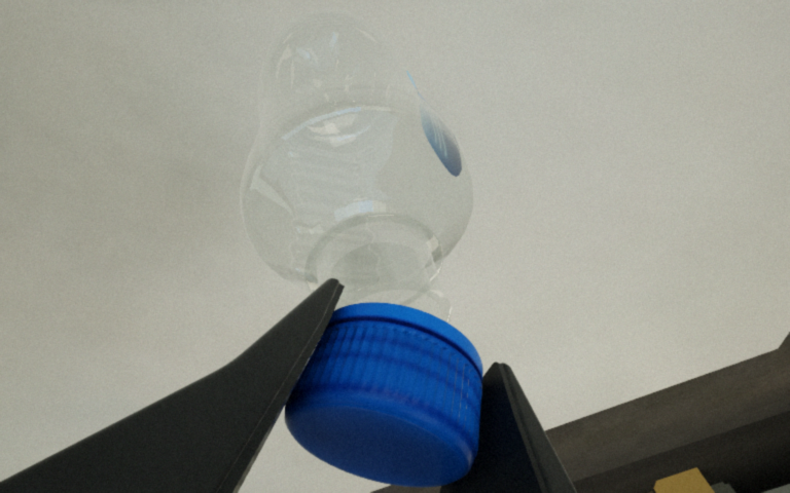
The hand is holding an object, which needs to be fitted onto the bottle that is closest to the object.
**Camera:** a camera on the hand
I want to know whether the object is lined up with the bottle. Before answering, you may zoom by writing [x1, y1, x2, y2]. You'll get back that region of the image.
[260, 210, 540, 490]
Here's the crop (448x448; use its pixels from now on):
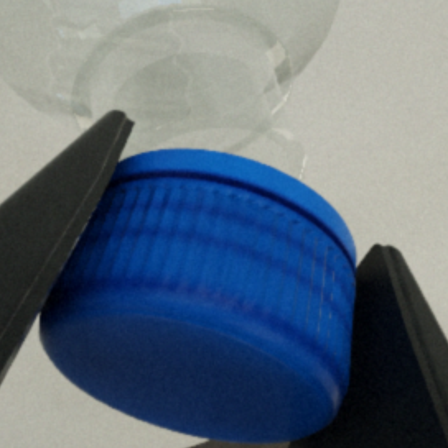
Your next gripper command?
Swing the object's rear end 23° right and 4° to the far side, pivoting on its leading end. Then guide it straight on.
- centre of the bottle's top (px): [205, 188]
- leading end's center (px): [217, 238]
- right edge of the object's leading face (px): [356, 254]
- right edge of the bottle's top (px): [307, 163]
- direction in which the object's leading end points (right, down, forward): [0.21, -0.64, 0.74]
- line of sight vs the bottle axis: 55°
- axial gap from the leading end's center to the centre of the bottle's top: 7.7 mm
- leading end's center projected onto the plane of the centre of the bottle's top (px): [205, 186]
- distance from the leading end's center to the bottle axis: 0.4 mm
